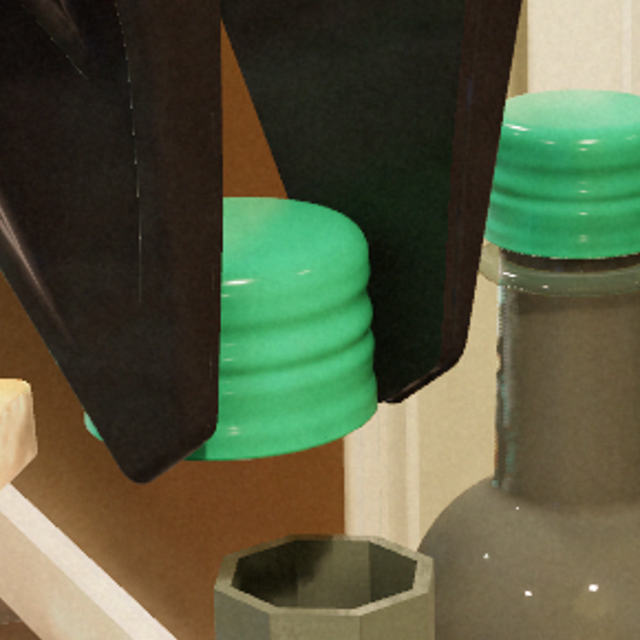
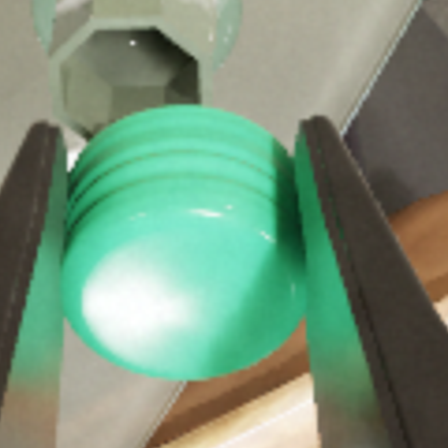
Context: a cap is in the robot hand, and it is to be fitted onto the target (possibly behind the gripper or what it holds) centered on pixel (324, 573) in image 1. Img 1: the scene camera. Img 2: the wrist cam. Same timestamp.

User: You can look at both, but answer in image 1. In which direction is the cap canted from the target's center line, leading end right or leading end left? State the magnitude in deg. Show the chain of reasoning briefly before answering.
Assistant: Leading end at x=231, y=413
10 mm back along its center line: x=225, y=303
If it were straight, that would be at x=228, y=303
The difference has a component of 3.2 px left
At about 11.55 px/mm, that's 3.2 / 11.55 = 0.3 mm
Its rear end leans asin(0.3 / 10) = 2° that way, so its leading end points right
=> right, 2°
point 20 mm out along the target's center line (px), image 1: x=319, y=358
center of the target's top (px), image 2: x=130, y=87
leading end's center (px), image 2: x=183, y=199
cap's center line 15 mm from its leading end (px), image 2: x=184, y=293
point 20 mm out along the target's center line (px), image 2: x=122, y=192
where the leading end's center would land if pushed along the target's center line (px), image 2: x=184, y=120
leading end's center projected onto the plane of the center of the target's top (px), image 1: x=236, y=575
